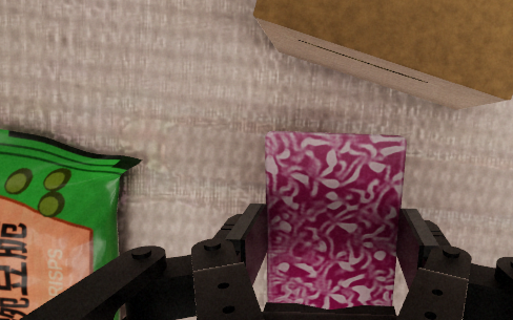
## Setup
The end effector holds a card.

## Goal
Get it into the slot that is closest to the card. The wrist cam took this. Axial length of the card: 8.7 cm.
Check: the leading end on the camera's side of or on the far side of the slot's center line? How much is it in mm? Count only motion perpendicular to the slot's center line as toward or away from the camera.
12.7 mm to the camera's side

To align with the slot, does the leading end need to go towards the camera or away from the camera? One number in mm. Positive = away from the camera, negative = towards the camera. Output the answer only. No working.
12.7

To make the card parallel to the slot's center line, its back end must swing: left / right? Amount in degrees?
15° left

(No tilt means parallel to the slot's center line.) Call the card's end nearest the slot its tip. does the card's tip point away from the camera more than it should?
no

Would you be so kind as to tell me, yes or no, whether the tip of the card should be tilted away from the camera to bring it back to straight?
Yes

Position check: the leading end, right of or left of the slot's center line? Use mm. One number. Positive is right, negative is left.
-1.8

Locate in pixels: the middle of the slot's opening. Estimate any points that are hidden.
[363, 61]

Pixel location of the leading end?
[336, 133]

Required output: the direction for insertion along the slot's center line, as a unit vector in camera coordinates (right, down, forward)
[0.30, -0.95, -0.09]

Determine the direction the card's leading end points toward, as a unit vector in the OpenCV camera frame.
[0.04, -0.96, -0.26]

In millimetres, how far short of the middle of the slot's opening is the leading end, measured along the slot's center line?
32.4 mm

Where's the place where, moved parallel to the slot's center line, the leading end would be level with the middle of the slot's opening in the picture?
[361, 53]
